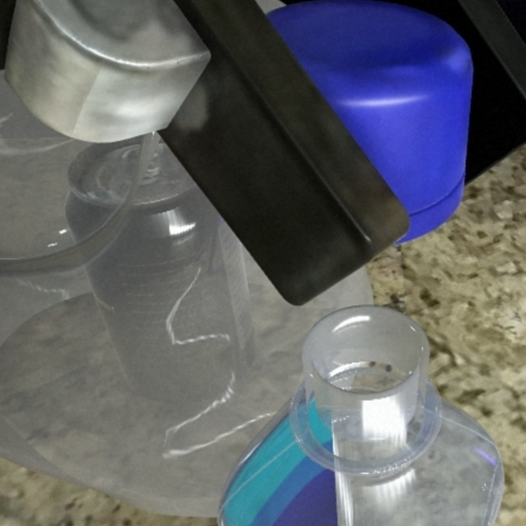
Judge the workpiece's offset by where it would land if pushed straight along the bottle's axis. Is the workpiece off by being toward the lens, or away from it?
Toward the lens, 8 mm.
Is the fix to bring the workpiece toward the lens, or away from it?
Away from the lens, 8 mm.
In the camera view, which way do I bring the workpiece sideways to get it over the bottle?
To the right
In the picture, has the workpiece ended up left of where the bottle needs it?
Yes
